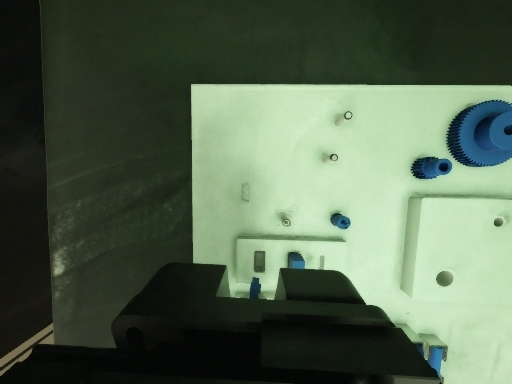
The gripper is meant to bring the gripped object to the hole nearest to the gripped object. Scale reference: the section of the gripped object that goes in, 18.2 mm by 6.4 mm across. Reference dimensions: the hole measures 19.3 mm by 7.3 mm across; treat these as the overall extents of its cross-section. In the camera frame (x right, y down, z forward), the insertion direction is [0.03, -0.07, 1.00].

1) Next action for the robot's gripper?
Roll the gripped object 9° anticlockwise, as seen from its back end. Move the gripped object 4.5 mm to the right and 17.2 mm nearer to the camera. Then push it straight in.
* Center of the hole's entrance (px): (259, 261)
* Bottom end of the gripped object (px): (254, 286)
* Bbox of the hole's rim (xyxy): [255, 252, 263, 270]
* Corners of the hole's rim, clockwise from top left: (256, 252), (263, 253), (262, 270), (255, 270)
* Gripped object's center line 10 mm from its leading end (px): (253, 293)
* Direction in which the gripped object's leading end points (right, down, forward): [0.02, -0.09, 1.00]
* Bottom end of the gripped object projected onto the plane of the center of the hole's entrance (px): (254, 276)
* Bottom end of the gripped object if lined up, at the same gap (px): (259, 269)
